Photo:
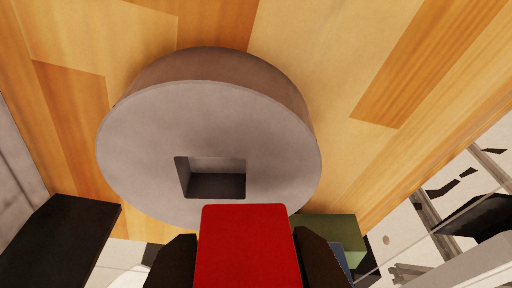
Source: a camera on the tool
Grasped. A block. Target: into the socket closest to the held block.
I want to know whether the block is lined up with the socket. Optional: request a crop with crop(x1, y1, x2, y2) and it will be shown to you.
crop(90, 18, 360, 288)
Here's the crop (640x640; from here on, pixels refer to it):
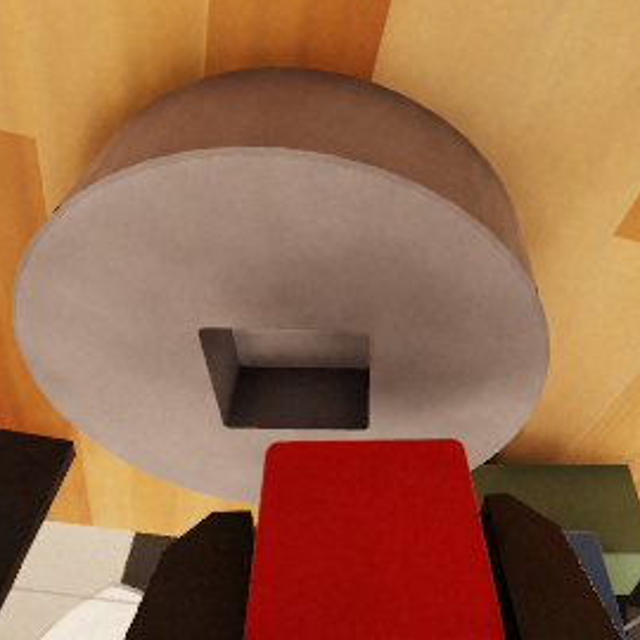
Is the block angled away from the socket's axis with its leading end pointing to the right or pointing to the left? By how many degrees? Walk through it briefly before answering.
Leading end at x=363, y=489
20 mm back along its center line: x=367, y=618
If it were straight, that would be at x=358, y=620
The difference has a component of 8.5 px to the right
At about 7.14 px/mm, that's 8.5 / 7.14 = 1.2 mm
Its tail end leans asin(1.2 / 20) = 3° that way, so its leading end points to the left
Final answer: left, 3 deg
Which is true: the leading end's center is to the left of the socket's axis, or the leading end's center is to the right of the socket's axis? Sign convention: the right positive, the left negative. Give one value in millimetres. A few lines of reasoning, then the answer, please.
Leading end at x=363, y=489, socket at x=290, y=383
Gap along the axis ≈ 22.9 mm
Pushed straight in, it lands at x=367, y=382
Its miss has a component of 76.4 px to the right
Scale that way ≈ 5.14 px/mm
Offset = 76.4 / 5.14 = 14.9 mm
Final answer: +14.9
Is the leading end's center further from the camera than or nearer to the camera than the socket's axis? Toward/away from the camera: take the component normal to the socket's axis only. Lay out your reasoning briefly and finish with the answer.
Leading end at x=363, y=489, socket at x=290, y=383
Gap along the axis ≈ 22.9 mm
Pushed straight in, it lands at x=367, y=382
Its miss has a component of 8.2 px nearer to the camera
Scale that way ≈ 3.29 px/mm
Offset = 8.2 / 3.29 = 2.5 mm
Final answer: nearer
